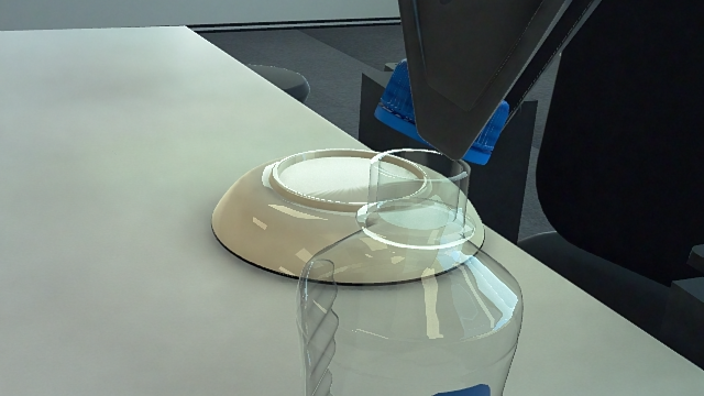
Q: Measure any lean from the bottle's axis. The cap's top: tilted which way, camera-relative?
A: Away from the camera.
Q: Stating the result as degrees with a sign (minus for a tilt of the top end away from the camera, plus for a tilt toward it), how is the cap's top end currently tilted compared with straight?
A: -11.2°
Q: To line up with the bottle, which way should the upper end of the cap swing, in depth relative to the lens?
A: Toward the lens
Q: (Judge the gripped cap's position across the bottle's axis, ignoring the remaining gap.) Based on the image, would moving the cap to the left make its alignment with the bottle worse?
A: No
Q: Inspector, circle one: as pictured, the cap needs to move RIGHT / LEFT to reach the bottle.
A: Left
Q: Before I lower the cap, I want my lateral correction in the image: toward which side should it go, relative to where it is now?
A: The left.
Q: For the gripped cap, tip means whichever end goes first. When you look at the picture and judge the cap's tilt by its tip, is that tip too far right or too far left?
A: The tip is too far left.
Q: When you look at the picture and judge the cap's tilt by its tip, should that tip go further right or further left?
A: The tip should go further right.
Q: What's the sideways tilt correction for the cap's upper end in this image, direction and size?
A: Left, 18.9°
